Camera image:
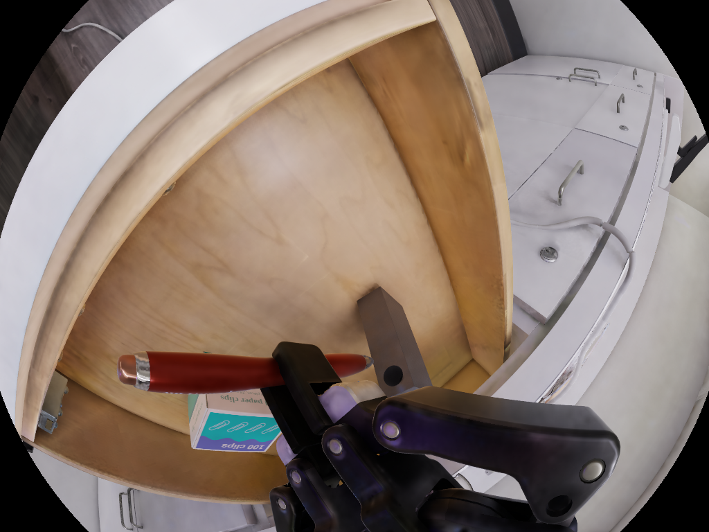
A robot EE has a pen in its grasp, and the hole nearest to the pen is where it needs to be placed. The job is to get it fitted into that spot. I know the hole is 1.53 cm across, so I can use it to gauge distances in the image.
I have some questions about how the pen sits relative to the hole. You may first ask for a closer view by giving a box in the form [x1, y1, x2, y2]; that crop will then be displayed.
[310, 300, 420, 410]
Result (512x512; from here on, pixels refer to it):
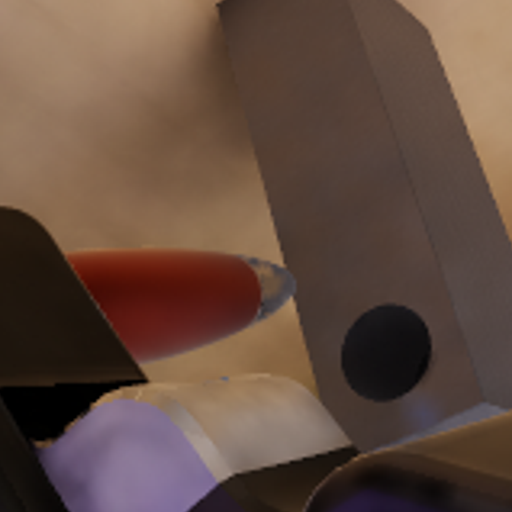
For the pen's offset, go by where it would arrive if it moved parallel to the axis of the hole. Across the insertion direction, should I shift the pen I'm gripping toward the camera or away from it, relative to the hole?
I should shift it toward the camera.
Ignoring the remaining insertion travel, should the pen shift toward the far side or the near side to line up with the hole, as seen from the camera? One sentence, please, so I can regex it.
It should shift toward the near side.
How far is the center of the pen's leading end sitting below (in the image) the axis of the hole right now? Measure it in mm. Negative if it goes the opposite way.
-3.3
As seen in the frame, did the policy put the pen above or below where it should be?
Above
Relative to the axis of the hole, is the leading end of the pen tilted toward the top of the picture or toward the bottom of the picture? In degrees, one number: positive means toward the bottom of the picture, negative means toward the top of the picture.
-15
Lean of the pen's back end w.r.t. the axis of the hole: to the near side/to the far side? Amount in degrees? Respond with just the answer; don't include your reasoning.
12° to the near side
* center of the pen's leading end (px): [284, 284]
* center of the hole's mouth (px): [385, 352]
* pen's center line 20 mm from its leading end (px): [207, 295]
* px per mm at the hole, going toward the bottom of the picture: 6.6
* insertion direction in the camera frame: [0.58, 0.51, 0.64]
